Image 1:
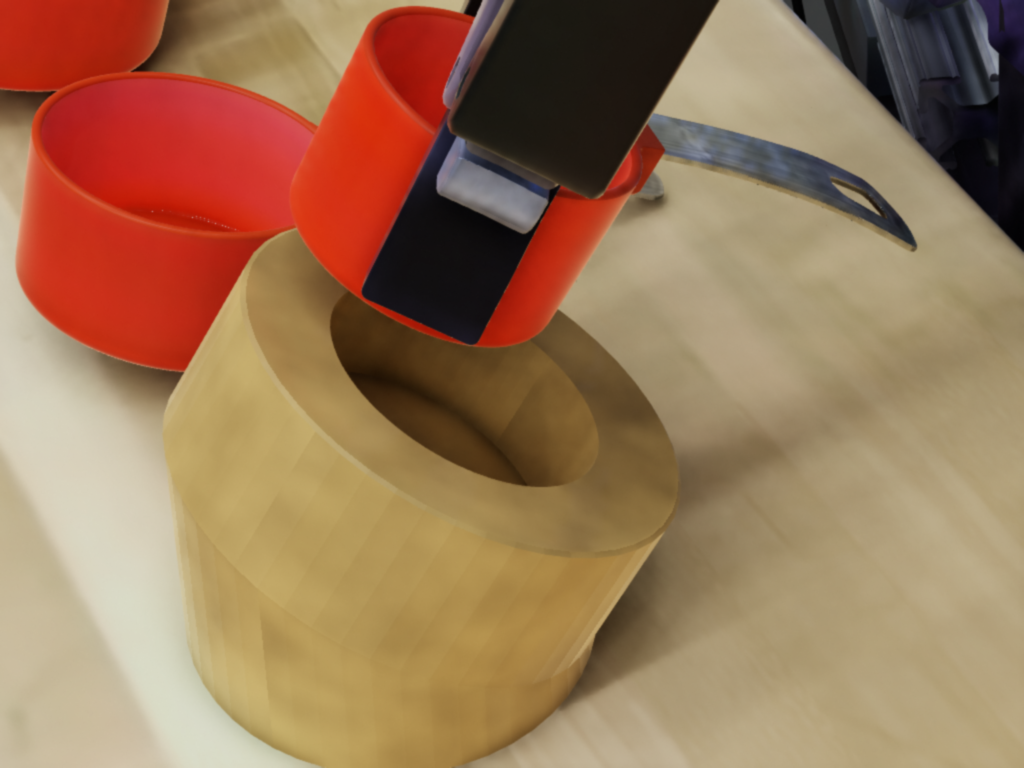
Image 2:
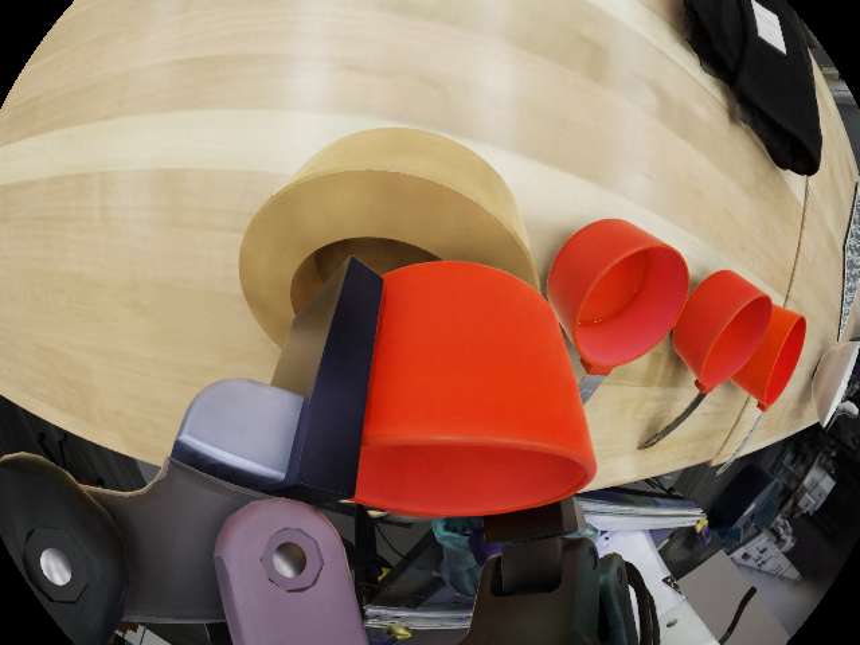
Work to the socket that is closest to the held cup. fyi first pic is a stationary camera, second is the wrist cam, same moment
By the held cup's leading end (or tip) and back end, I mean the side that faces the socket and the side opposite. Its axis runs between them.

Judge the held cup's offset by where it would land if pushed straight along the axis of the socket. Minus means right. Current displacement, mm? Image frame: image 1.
19 mm

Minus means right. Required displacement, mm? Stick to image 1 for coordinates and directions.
-19 mm

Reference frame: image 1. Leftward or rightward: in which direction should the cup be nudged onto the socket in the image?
Rightward

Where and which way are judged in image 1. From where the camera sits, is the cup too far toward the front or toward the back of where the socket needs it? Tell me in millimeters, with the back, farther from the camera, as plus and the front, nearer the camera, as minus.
+7 mm

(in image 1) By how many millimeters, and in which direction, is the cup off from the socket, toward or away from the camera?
7 mm away from the camera

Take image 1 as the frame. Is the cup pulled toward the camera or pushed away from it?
pushed
